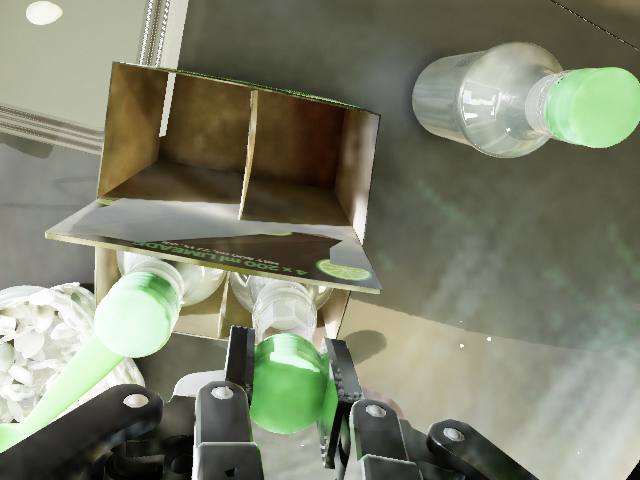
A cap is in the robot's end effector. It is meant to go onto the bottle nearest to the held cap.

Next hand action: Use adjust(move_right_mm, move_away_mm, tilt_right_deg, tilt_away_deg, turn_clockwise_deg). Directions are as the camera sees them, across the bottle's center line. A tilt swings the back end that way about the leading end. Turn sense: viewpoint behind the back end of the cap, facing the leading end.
adjust(0.7, -2.2, -2, 5, 0)
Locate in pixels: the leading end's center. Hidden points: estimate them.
[284, 369]
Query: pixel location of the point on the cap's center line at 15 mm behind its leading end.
[286, 392]
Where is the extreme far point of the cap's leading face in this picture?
[285, 404]
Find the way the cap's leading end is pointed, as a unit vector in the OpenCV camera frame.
[-0.11, -0.21, 0.97]
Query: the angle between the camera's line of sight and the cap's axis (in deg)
26.3°
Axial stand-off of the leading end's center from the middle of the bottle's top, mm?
15 mm
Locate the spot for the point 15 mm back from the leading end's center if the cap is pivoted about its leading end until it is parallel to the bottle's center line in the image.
[284, 396]
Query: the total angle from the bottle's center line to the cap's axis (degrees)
5.3°
